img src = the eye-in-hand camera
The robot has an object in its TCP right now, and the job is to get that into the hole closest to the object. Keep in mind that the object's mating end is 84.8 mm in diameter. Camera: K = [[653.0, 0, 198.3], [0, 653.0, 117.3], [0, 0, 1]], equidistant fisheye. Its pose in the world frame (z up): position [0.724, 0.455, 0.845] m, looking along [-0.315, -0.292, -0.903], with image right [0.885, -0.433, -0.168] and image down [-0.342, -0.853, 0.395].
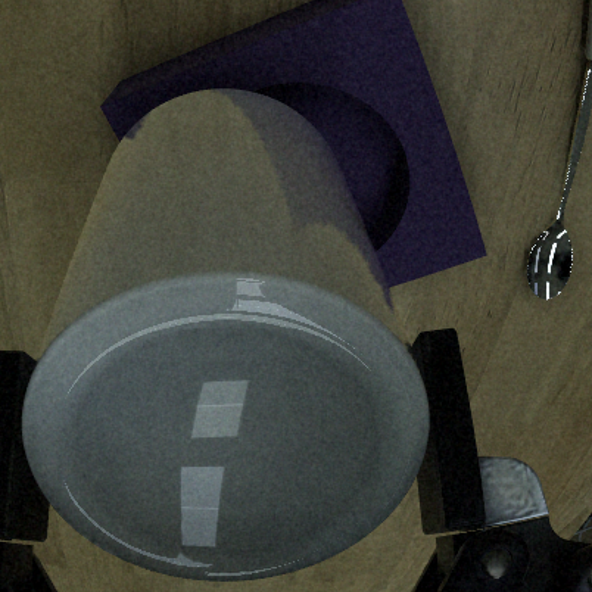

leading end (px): (223, 211)
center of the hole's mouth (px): (299, 188)
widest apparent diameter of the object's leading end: 244 px
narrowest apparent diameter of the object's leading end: 231 px
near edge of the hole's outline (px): (317, 83)
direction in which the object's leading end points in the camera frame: [0.03, -0.19, 0.98]
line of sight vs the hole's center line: 29 deg
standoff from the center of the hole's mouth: 32 mm
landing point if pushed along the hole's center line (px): (234, 168)
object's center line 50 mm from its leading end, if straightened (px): (199, 304)
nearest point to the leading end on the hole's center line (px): (296, 233)
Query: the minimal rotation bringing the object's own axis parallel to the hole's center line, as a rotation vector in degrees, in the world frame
[8, -13, 0]
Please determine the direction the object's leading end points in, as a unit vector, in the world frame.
[-0.22, -0.14, -0.97]
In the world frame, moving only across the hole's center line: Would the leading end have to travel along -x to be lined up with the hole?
no
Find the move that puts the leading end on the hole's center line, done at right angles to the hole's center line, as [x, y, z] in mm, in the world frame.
[19.8, -16.9, 0.0]
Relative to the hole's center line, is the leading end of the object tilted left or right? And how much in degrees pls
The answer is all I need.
left, 6 deg
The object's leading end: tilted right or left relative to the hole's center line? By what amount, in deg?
left, 6 deg
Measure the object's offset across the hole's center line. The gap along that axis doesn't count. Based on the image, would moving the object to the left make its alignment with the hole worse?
Yes
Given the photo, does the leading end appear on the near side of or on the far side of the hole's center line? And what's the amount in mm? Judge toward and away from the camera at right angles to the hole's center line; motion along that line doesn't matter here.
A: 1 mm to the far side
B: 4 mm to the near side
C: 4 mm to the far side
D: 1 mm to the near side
B
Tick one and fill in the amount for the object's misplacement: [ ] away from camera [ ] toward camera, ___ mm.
Toward camera, 4 mm
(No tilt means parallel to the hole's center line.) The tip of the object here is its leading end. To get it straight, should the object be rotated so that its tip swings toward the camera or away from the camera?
Toward the camera
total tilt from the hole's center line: 15 deg
